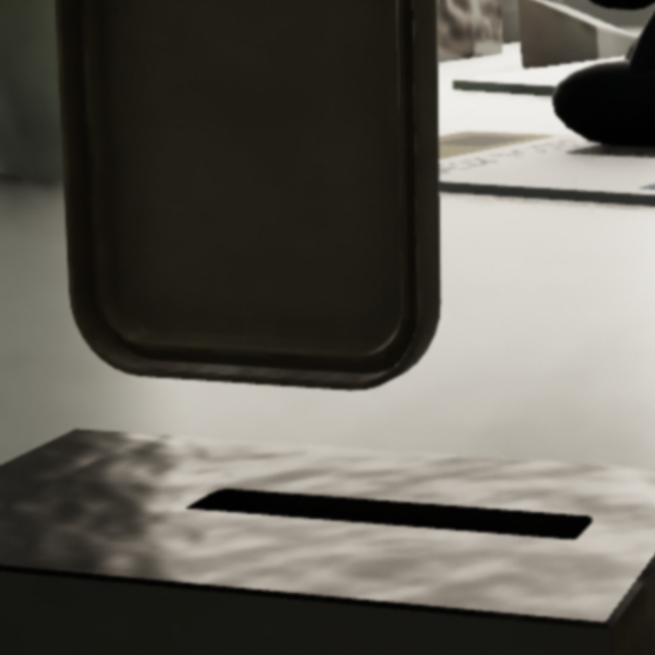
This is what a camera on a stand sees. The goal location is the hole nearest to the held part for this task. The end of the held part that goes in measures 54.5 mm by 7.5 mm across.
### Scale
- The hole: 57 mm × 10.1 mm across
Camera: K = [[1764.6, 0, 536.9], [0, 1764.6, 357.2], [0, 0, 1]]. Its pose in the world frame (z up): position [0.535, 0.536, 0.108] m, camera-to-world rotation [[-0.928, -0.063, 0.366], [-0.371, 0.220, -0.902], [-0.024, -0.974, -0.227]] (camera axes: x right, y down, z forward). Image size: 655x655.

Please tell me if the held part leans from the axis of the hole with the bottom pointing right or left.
left
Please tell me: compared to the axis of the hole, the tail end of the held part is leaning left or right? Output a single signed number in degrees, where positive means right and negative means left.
2
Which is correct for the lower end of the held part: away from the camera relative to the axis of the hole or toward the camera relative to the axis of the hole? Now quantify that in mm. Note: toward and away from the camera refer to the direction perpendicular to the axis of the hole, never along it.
away, 12.6 mm
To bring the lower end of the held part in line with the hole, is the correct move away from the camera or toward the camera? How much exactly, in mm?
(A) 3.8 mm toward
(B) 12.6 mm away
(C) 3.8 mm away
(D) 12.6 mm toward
D
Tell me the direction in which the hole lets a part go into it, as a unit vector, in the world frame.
[0.00, 0.00, -1.00]
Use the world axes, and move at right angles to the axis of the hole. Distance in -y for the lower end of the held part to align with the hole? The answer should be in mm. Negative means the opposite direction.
-2.6
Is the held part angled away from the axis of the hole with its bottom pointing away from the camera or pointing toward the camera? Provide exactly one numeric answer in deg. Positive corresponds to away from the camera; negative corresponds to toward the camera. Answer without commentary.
-3
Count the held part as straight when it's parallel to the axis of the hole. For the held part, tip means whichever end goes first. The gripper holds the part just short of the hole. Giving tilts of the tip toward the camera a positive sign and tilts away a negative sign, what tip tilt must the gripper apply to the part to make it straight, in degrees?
-3°
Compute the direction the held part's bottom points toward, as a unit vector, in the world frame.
[0.00, 0.06, -1.00]
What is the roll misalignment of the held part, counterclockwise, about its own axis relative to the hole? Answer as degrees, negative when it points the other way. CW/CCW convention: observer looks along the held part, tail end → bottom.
0
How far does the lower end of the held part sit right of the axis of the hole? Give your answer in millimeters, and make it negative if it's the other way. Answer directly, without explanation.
-17.1
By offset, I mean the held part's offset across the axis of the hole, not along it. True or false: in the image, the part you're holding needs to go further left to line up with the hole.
False
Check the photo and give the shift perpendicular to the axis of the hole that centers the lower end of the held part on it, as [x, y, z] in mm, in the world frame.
[-21.1, 2.6, 0.0]
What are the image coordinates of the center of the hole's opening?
(387, 512)
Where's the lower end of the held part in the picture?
(256, 380)
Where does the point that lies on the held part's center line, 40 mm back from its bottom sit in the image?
(247, 93)
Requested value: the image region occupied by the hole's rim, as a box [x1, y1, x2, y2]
[184, 487, 597, 540]
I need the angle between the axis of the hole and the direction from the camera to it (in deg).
72°
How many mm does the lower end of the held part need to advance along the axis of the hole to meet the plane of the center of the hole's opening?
16.6 mm
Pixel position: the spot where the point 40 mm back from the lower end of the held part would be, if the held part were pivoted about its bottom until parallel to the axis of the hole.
(238, 94)
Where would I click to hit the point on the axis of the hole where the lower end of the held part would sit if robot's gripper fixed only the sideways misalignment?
(382, 395)
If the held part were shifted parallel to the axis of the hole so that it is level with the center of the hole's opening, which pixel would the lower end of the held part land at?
(263, 493)
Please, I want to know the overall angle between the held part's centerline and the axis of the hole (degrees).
3°
